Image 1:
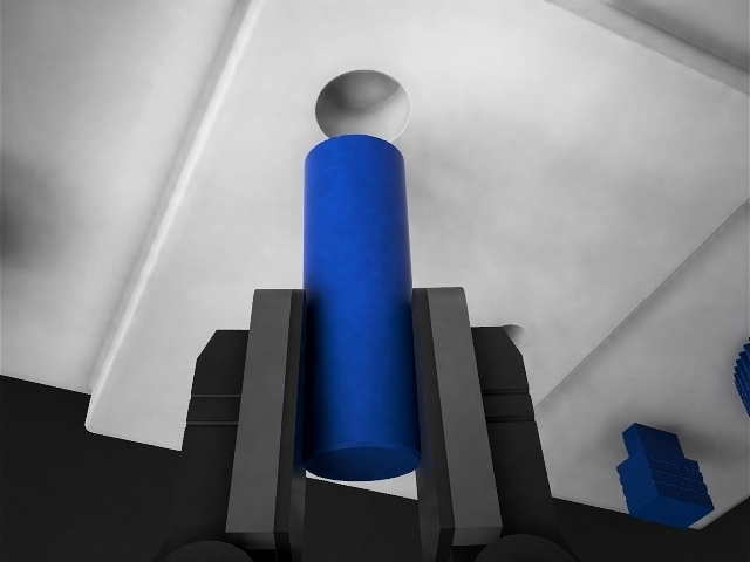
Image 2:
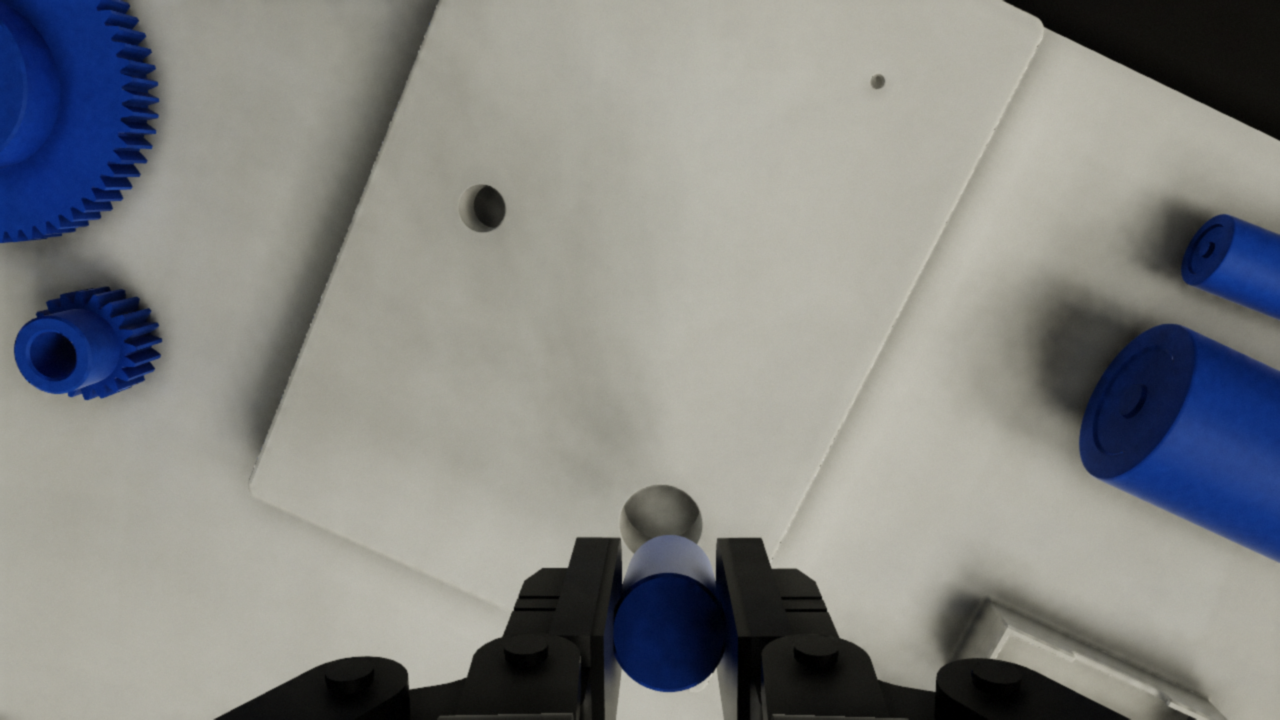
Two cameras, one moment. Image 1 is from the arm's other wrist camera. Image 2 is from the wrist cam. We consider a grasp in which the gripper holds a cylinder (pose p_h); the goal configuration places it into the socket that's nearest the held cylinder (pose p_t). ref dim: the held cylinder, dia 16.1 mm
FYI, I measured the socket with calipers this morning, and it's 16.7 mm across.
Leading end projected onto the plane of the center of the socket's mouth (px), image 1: (350, 95)
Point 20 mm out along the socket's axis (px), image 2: (658, 562)
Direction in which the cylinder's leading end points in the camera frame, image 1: [-0.03, -0.87, 0.49]
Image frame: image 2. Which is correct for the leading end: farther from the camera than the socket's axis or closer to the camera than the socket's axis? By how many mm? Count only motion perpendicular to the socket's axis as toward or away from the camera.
Farther, 3.3 mm
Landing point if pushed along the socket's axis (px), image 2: (671, 540)
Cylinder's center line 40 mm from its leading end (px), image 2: (668, 620)
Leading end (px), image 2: (670, 578)
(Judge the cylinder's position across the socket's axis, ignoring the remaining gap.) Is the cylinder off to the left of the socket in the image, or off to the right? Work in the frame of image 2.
It's off to the right.
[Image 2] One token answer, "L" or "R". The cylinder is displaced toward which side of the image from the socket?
R
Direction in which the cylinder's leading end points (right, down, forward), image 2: [0.03, 0.07, 1.00]
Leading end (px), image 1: (354, 164)
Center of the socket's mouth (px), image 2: (660, 524)
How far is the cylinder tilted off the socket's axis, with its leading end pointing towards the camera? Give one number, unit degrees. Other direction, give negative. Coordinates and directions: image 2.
-15
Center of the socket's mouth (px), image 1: (363, 111)
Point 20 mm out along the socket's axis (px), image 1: (368, 183)
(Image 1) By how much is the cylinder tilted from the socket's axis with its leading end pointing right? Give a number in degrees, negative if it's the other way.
1
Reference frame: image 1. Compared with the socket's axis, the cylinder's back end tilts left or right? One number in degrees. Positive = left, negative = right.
1
